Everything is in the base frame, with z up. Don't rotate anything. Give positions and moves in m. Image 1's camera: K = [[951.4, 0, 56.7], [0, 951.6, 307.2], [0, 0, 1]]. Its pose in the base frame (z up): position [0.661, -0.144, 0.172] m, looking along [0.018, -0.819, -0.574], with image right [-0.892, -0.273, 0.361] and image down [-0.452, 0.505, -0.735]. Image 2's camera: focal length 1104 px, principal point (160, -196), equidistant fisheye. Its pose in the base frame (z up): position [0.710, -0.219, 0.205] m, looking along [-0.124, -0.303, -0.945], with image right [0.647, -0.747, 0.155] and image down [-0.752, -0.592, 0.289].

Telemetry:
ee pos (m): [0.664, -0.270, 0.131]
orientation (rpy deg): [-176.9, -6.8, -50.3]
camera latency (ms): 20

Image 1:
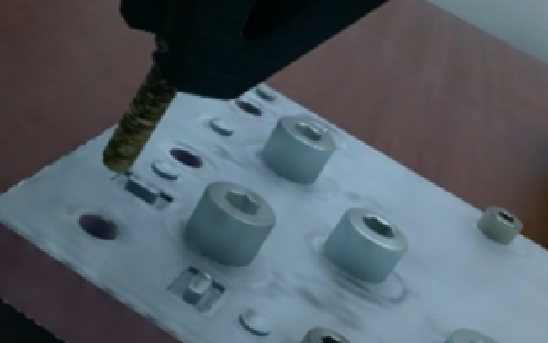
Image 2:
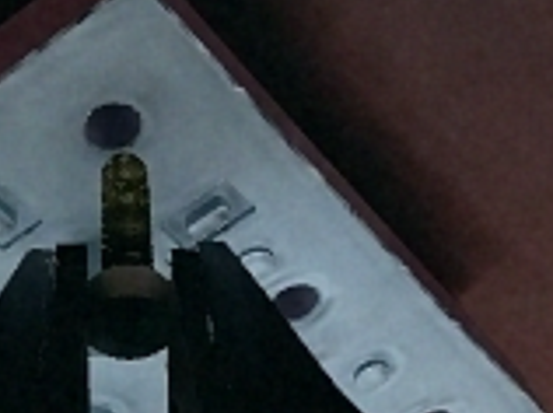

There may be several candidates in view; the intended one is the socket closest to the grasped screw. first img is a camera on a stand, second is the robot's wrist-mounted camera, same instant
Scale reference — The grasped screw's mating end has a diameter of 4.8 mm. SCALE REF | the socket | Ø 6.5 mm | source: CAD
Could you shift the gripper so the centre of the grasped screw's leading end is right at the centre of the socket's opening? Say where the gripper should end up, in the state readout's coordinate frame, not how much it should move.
[0.662, -0.272, 0.120]
